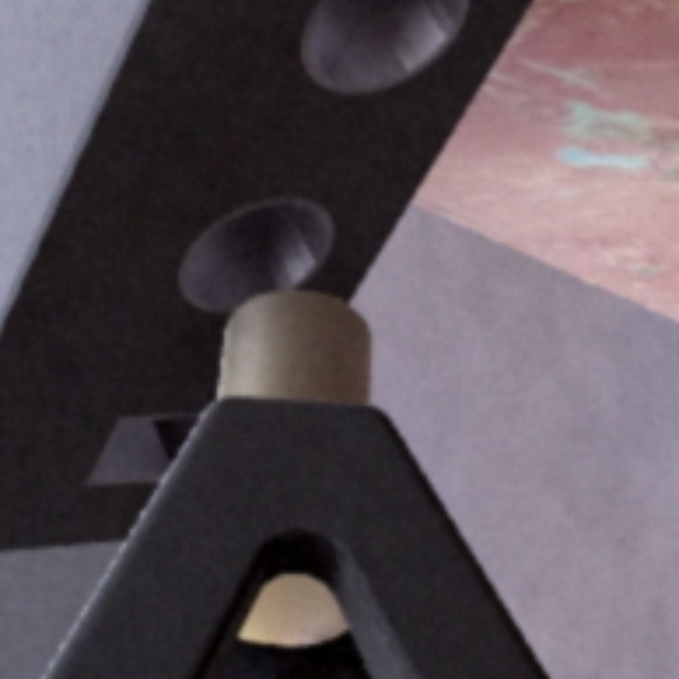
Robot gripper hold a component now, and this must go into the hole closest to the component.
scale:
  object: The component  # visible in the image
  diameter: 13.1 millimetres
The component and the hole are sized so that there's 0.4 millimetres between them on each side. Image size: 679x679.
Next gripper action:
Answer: Swing the component's rear end 24° right and 10° to the far side, pivoting on its leading end. Move the component 2.1 mm to the far side. Then push it straight in.

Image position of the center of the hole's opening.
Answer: (257, 256)

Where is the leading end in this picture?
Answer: (299, 337)

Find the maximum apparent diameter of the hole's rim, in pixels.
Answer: 148

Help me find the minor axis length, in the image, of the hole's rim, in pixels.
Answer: 87

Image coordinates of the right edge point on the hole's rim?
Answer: (323, 223)

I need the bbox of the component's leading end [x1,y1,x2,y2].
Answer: [226, 288, 372, 382]

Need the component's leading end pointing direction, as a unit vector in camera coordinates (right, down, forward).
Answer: [0.05, -0.70, 0.71]

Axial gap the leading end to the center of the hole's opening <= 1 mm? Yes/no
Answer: No

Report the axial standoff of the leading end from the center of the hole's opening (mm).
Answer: 11.6

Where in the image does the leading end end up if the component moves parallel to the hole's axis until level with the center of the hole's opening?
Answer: (252, 244)

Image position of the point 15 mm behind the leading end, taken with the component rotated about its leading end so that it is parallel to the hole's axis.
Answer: (365, 470)
